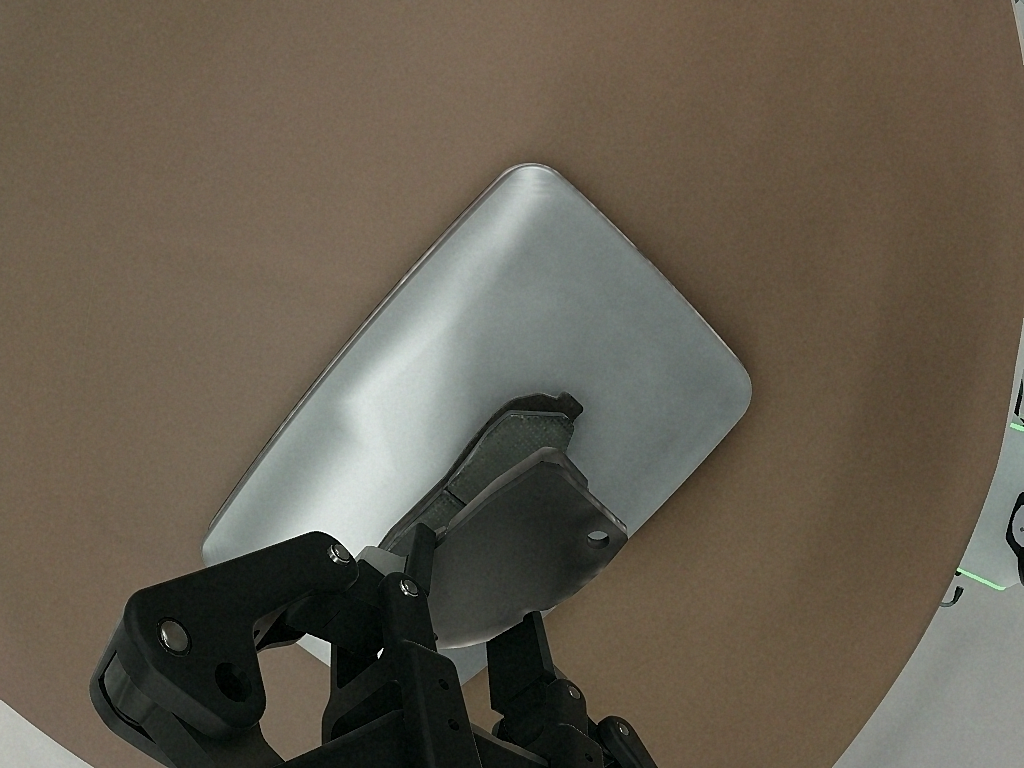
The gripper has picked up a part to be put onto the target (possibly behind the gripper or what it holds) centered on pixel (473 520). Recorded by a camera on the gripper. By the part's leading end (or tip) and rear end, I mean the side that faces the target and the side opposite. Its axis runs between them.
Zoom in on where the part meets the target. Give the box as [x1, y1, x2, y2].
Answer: [280, 260, 700, 680]
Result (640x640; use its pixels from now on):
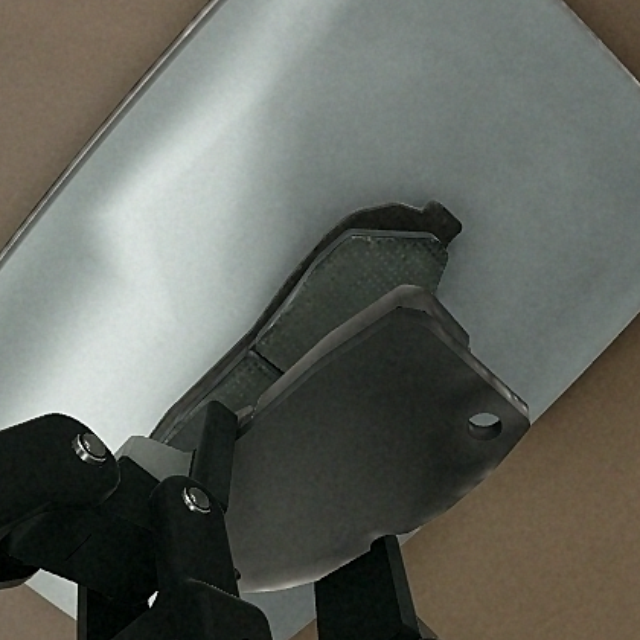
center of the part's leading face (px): x=296, y=427
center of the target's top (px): x=294, y=397
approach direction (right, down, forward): [-0.07, -0.15, 0.99]
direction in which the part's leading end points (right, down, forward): [0.14, -0.37, 0.92]
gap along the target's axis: 26 mm
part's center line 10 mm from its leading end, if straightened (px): x=295, y=449
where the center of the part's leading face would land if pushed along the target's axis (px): x=296, y=380

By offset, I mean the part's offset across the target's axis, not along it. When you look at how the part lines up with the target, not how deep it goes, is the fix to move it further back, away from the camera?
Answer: Yes

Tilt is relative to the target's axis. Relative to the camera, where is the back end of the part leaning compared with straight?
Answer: Away from the camera

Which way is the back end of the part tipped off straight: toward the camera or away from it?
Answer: The back end is tipped away from the camera.

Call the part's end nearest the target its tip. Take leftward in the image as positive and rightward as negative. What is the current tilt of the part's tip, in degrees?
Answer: -11°
